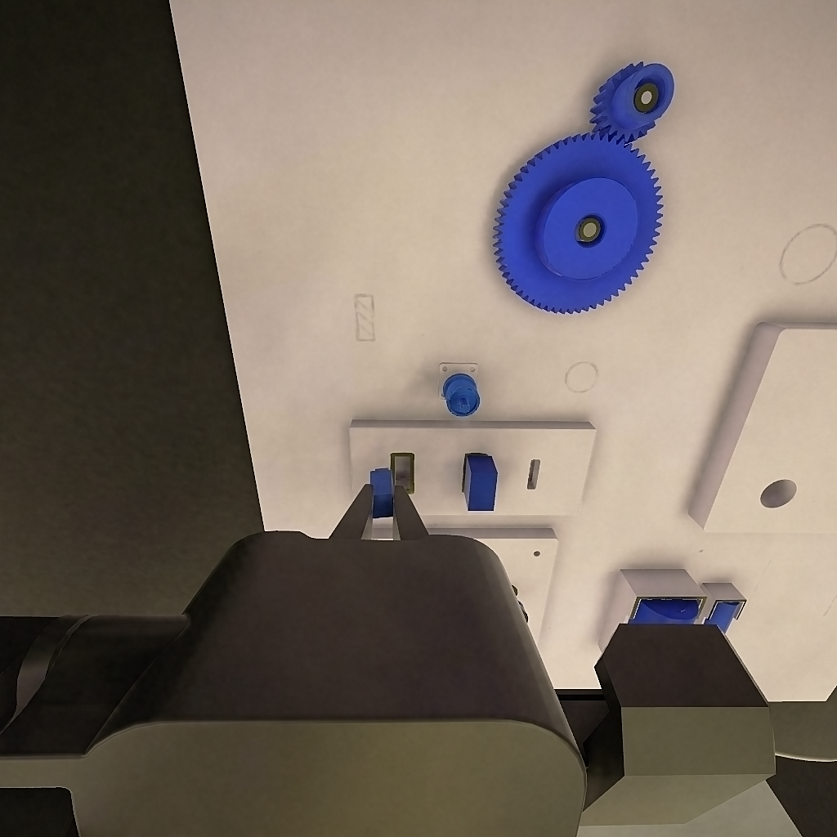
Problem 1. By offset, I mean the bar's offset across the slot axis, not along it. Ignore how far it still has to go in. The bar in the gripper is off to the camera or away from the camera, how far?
Away from the camera, 2.3 mm.
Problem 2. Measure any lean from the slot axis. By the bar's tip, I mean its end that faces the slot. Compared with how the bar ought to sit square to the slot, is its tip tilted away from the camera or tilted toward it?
Away from the camera
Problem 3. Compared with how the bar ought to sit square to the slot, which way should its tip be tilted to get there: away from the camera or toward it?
Toward it
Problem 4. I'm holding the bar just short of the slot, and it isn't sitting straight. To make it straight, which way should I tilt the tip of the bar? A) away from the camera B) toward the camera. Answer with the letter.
B
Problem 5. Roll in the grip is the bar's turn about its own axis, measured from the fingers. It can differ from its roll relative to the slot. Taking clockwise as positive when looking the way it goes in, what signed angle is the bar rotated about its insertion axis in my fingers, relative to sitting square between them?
-8°
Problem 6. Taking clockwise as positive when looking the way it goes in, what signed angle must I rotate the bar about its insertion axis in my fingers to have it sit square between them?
8°
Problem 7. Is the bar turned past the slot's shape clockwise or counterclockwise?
counterclockwise
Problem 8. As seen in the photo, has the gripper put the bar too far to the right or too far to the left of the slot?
It has put it too far to the left.
